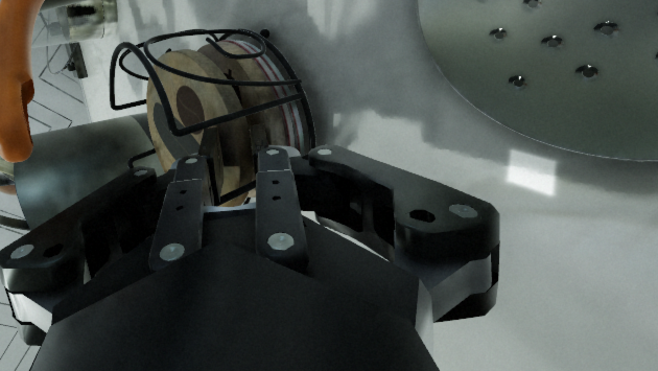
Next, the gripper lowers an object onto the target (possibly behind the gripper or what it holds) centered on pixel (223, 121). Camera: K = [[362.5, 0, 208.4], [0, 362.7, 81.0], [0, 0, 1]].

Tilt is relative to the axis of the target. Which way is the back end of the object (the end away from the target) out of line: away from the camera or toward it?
Toward it

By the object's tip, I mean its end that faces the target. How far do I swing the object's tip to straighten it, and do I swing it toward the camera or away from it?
9°, toward the camera
